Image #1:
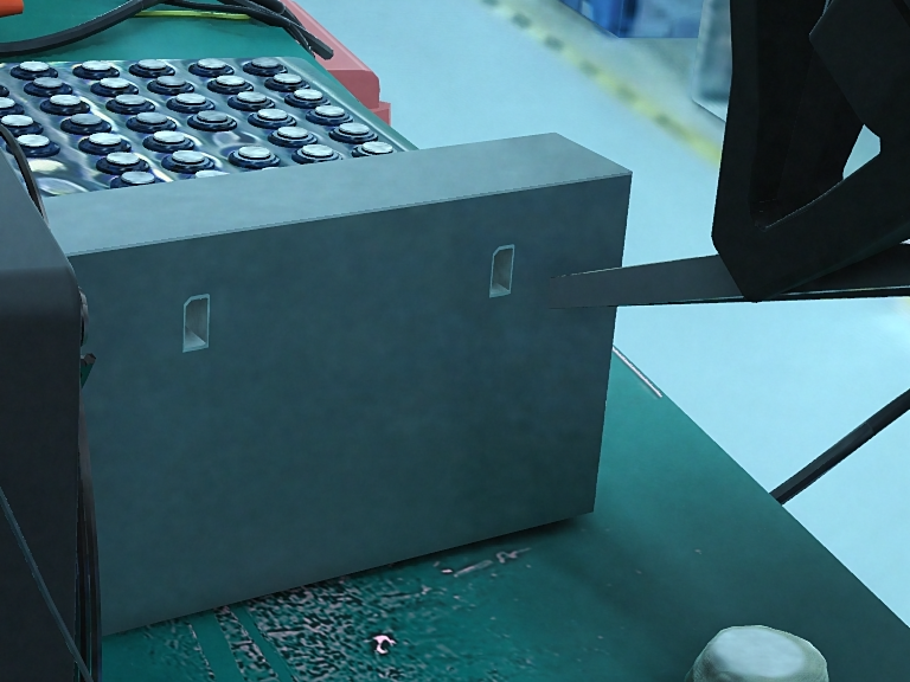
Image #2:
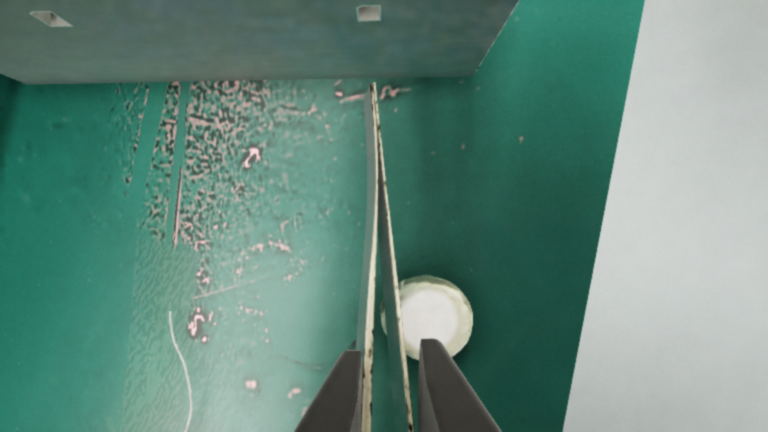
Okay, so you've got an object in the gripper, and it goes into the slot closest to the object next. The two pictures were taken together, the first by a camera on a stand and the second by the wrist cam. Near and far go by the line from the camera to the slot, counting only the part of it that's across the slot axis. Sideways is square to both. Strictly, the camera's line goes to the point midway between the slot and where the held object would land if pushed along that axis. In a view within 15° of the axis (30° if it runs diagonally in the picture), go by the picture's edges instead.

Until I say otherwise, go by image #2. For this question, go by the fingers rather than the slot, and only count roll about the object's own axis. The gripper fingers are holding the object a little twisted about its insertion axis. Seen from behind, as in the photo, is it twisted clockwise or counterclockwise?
Clockwise

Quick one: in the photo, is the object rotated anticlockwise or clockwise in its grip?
It's rotated clockwise in its grip.

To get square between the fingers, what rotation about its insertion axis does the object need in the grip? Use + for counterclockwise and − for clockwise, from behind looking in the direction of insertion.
14°

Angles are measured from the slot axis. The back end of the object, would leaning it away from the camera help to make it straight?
Yes

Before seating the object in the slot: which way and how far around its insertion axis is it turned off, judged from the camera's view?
clockwise 15°

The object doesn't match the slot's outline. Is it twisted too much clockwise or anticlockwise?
clockwise

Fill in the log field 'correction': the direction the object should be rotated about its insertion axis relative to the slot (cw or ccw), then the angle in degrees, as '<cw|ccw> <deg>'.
ccw 15

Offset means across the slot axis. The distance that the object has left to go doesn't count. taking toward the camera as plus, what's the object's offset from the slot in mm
+1.6 mm

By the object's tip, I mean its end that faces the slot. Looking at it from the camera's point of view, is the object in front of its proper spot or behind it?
front
